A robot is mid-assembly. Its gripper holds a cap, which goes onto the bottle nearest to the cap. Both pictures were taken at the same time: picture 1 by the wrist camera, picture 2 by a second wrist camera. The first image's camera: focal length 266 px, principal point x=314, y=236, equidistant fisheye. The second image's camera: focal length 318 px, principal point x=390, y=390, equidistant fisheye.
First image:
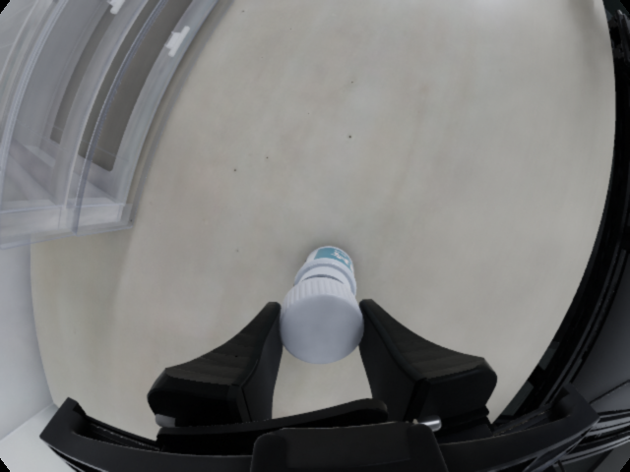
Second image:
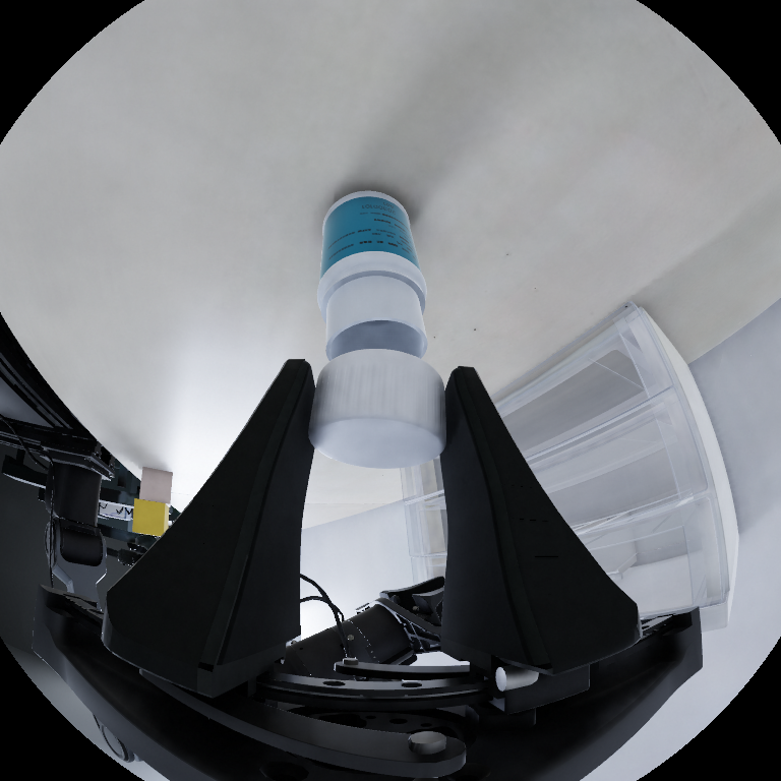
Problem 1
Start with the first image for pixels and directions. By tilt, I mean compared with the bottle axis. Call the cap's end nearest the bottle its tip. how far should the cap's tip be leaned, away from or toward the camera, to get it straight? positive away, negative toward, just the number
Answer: +3°
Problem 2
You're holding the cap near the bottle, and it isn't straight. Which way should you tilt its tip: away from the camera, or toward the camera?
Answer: away
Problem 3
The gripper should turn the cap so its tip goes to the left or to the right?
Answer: So the tip goes to the right.
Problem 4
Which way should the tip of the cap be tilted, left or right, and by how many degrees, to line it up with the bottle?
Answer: Right, 9 degrees
